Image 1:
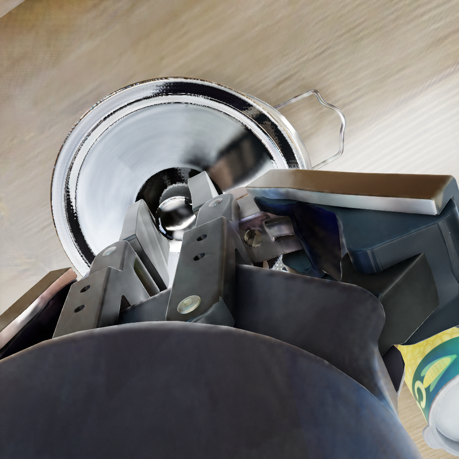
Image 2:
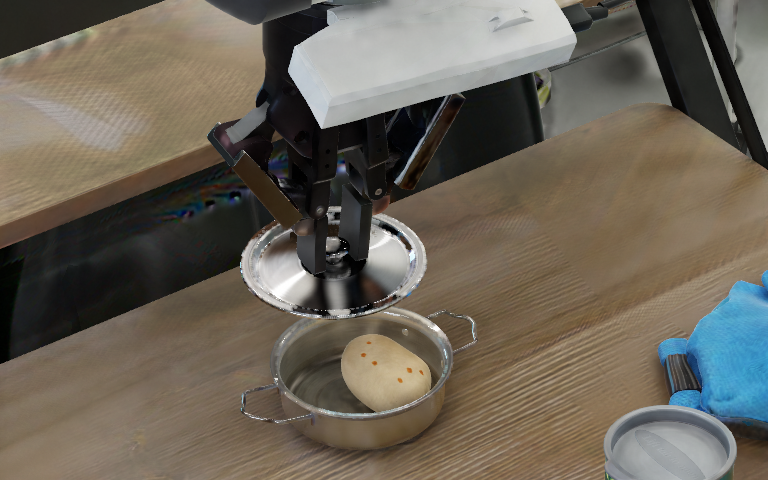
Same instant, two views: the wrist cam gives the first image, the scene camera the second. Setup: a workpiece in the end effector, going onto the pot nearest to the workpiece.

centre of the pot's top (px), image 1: (214, 190)
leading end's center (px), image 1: (181, 208)
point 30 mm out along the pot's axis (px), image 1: (214, 210)
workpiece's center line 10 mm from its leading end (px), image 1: (179, 217)
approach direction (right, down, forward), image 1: [-0.02, -0.37, 0.93]
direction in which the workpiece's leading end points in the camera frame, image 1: [-0.03, -0.38, 0.92]
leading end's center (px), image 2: (333, 265)
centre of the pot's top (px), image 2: (361, 358)
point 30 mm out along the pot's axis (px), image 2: (359, 313)
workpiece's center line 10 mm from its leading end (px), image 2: (333, 250)
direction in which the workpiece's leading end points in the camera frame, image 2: [0.02, 0.81, 0.59]
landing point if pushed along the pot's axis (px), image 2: (337, 348)
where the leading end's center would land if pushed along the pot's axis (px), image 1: (189, 171)
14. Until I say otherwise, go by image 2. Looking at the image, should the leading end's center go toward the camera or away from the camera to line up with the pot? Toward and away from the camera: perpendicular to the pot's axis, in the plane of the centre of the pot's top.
toward
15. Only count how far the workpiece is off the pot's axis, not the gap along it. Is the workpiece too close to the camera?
No.
